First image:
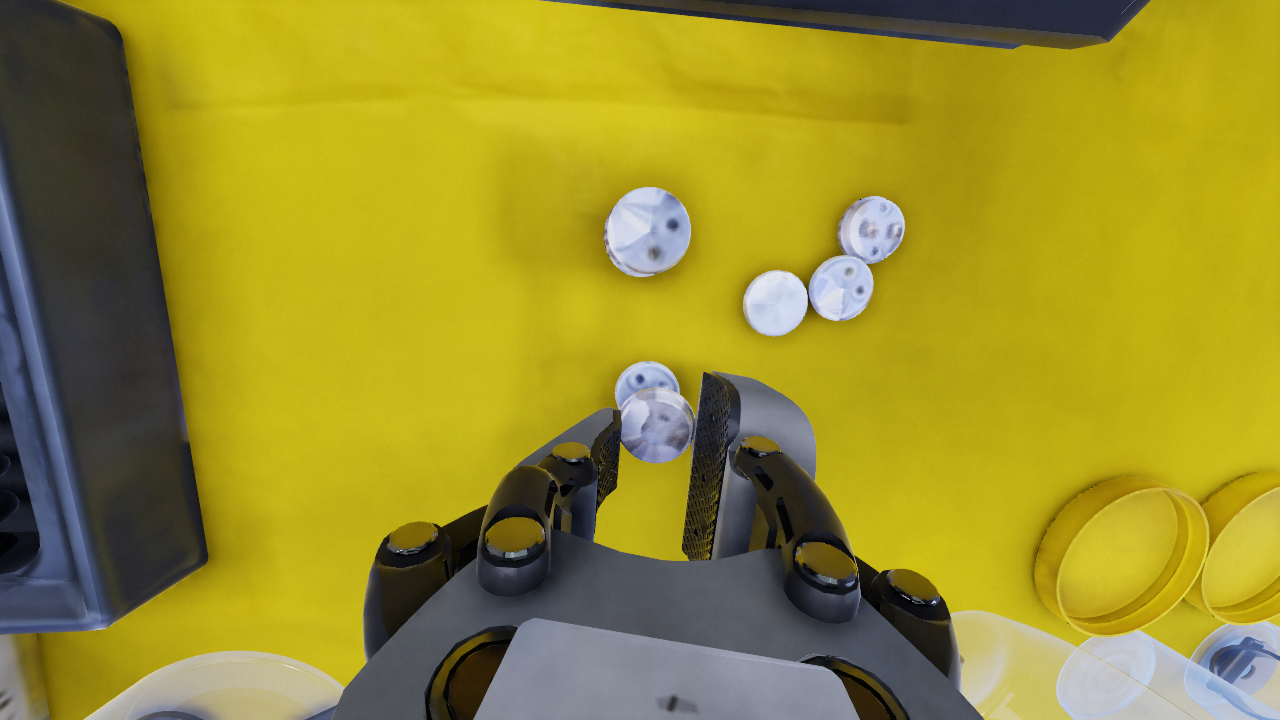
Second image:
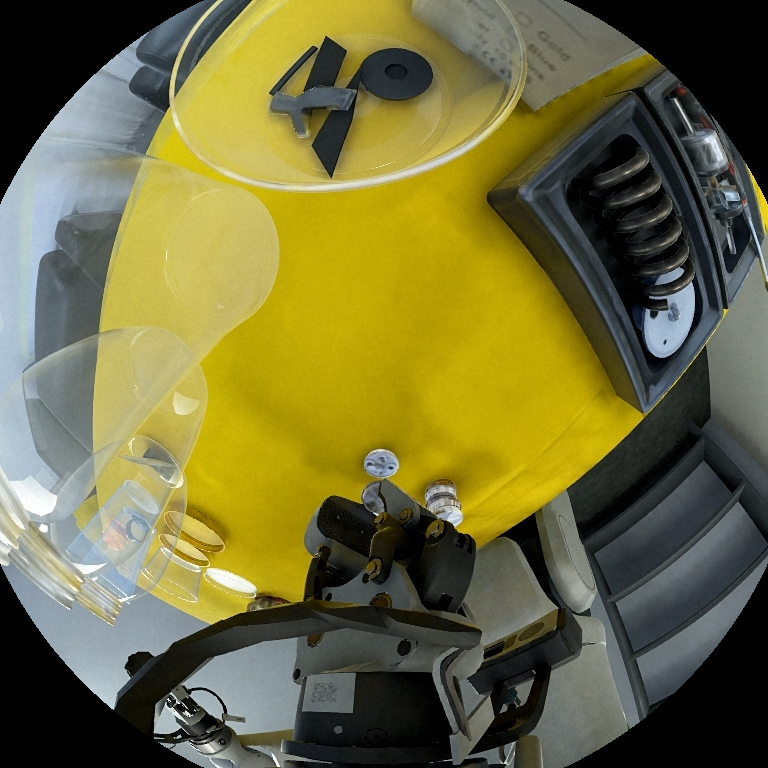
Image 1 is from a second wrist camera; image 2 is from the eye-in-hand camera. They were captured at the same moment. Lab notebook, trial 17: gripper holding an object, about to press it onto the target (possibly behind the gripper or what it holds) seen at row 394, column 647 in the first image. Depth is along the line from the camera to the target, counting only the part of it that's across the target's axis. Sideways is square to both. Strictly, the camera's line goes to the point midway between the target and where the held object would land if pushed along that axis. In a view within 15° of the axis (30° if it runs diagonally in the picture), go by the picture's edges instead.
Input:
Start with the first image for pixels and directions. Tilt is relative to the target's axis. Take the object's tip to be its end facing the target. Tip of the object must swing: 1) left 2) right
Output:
1

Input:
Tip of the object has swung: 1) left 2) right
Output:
2

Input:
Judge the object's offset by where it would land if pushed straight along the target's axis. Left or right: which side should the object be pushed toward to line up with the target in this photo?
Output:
right
